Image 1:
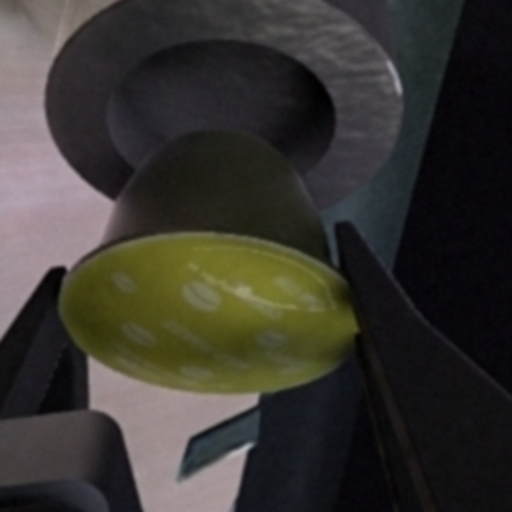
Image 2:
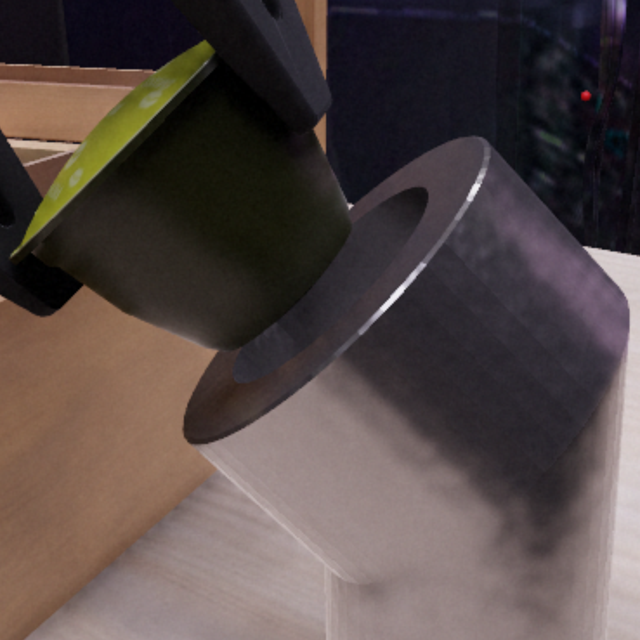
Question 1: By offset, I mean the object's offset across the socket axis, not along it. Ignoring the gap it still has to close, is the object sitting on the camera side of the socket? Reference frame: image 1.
No
